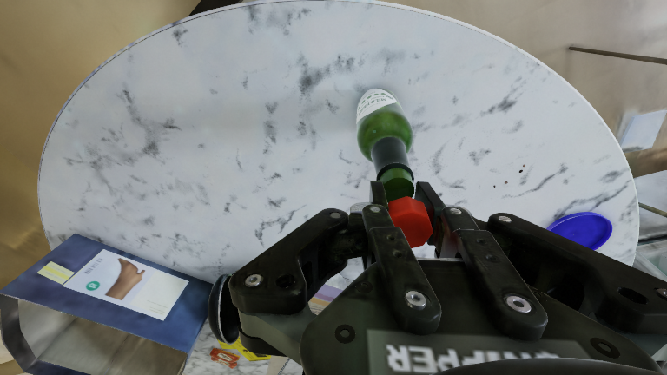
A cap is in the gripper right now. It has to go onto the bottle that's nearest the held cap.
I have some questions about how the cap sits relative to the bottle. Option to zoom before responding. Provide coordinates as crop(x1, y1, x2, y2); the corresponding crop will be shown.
crop(350, 160, 450, 260)
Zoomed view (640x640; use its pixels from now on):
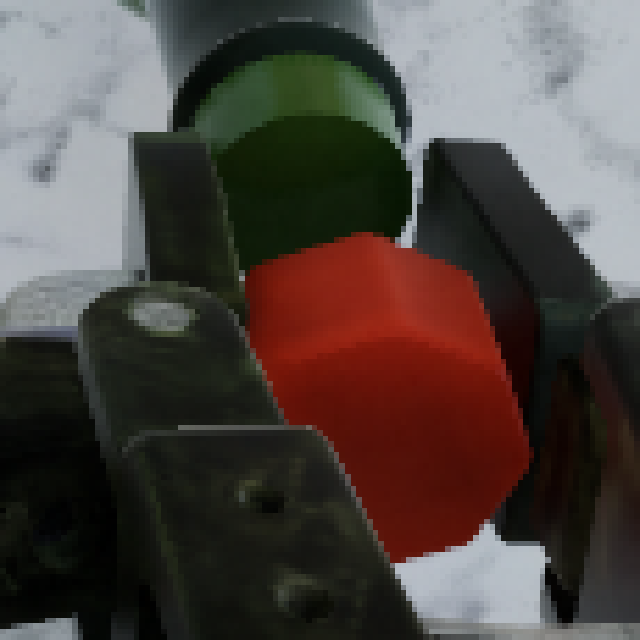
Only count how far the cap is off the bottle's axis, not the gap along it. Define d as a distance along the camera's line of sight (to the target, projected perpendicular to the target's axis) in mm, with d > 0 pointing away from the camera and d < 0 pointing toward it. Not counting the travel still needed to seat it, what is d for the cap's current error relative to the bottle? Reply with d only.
2.1
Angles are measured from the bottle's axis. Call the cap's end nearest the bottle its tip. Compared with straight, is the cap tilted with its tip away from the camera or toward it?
It's tilted with its tip away from the camera.
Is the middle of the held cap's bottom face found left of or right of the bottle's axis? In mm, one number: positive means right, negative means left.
0.3
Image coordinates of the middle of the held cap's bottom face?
(347, 357)
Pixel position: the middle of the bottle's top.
(306, 203)
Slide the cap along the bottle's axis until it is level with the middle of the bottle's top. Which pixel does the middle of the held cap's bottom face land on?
(313, 220)
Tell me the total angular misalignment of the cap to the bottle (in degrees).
6°
